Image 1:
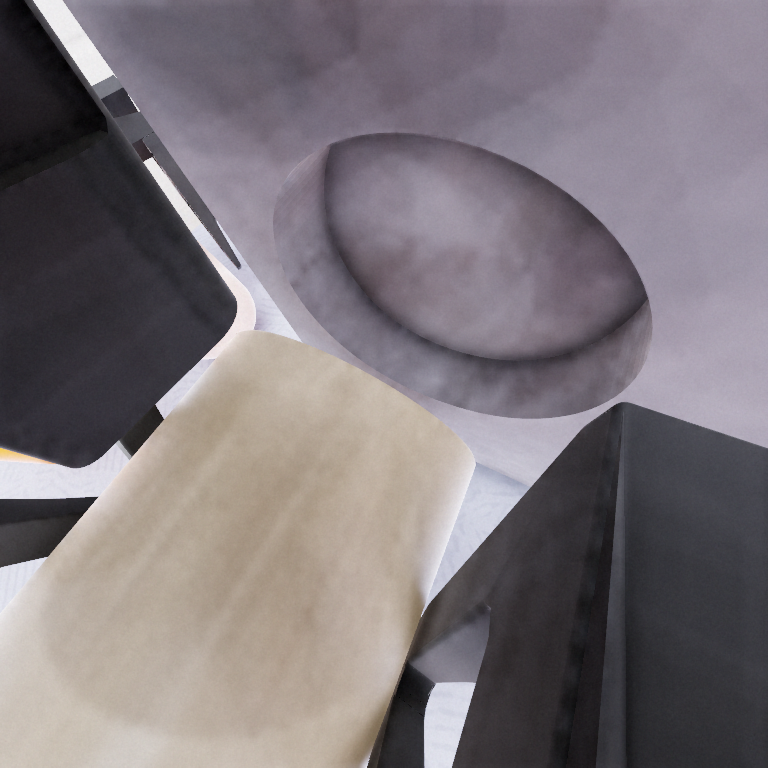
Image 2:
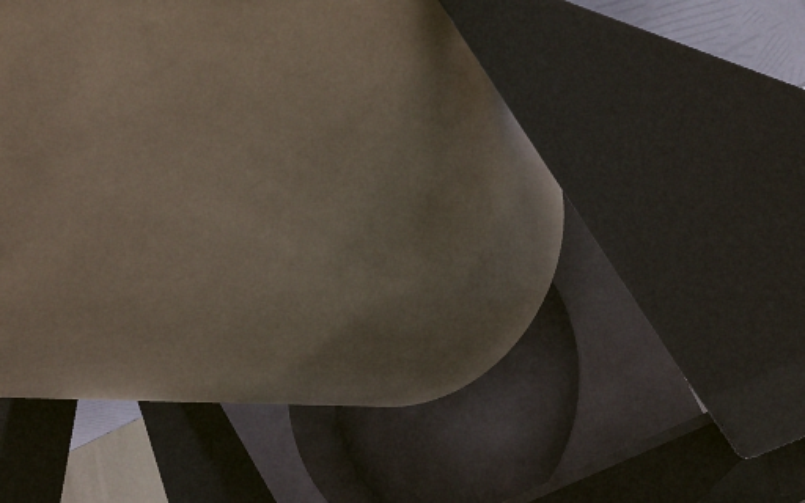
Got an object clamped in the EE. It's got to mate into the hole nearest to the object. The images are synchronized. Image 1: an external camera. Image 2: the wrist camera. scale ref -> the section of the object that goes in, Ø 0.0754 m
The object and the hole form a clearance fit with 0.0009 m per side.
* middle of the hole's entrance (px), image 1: (425, 333)
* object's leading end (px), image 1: (355, 408)
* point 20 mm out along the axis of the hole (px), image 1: (385, 408)
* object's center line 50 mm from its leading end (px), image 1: (255, 582)
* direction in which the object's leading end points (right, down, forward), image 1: [0.46, -0.83, 0.32]
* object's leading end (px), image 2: (397, 233)
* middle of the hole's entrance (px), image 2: (414, 371)
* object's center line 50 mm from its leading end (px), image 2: (234, 147)
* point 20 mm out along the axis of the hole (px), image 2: (368, 362)
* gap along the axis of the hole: 17 mm
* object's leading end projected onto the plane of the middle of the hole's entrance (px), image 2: (434, 253)
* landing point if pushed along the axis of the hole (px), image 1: (381, 361)
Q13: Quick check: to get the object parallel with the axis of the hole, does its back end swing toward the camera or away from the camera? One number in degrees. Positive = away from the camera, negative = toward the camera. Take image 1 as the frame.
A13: 0
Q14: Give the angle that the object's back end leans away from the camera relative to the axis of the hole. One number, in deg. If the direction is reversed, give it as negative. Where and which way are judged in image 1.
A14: 0
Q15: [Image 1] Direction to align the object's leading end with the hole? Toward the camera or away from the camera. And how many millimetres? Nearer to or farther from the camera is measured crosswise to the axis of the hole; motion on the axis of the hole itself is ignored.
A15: toward, 28 mm
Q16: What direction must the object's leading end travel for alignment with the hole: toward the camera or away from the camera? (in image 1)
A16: toward
